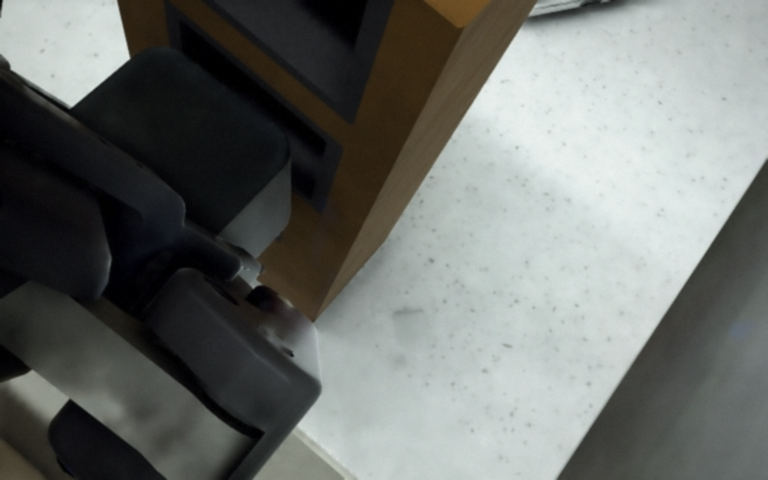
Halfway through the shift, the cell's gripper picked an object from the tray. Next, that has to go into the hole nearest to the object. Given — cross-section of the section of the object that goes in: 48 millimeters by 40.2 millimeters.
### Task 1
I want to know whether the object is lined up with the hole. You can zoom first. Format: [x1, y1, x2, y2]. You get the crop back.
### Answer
[110, 0, 430, 320]
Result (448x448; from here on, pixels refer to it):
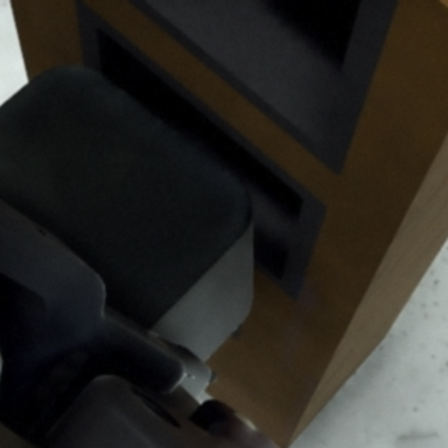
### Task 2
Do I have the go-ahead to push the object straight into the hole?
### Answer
No. Turn the object 5 degrees clockwise, as seen from its rear end. Then slide it straight in.
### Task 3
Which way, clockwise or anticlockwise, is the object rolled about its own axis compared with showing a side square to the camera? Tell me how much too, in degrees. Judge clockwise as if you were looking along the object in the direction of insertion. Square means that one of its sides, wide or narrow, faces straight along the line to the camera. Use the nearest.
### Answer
Anticlockwise, 23 degrees
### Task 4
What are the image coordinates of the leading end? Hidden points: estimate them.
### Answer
(178, 179)
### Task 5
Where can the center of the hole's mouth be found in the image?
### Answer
(196, 163)
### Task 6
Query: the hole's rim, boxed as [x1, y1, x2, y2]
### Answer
[96, 25, 304, 280]
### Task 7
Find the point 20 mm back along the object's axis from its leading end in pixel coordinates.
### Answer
(104, 249)
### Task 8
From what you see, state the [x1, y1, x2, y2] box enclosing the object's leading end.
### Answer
[87, 57, 258, 284]
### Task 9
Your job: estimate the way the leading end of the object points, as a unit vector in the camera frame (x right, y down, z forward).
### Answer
[0.62, -0.70, 0.36]
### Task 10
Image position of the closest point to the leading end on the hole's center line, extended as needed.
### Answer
(178, 181)
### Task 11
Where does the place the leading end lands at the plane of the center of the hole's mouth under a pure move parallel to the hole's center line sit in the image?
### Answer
(196, 162)
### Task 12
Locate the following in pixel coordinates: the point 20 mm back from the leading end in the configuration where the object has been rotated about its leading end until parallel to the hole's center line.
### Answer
(105, 249)
